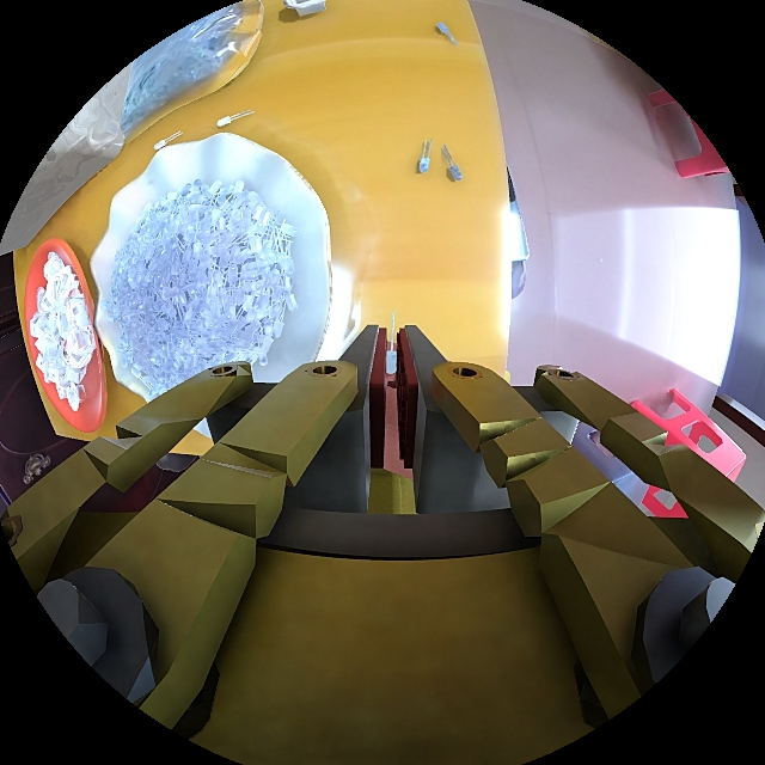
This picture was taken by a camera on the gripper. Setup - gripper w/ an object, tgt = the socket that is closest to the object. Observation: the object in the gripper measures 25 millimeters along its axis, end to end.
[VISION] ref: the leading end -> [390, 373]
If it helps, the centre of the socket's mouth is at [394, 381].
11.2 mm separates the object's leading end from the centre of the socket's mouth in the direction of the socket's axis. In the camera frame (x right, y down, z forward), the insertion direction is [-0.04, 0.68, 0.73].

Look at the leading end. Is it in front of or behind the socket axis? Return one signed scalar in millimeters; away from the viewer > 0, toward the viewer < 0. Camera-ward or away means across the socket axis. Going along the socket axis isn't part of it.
-6
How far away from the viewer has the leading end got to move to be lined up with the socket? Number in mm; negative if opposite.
6
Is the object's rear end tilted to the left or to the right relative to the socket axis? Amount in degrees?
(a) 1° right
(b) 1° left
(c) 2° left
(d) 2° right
c
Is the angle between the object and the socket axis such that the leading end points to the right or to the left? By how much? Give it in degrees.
Right, 2°
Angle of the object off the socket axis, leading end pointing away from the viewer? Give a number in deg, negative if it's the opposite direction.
-24
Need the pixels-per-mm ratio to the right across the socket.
2.3
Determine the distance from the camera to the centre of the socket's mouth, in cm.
12.3 cm
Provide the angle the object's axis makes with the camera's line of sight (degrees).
69°
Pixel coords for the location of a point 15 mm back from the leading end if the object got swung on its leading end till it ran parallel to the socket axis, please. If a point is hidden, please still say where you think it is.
[392, 343]
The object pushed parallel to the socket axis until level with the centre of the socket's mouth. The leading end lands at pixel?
[389, 392]
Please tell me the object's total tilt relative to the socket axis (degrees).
24°
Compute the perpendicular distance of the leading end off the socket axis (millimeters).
7 mm
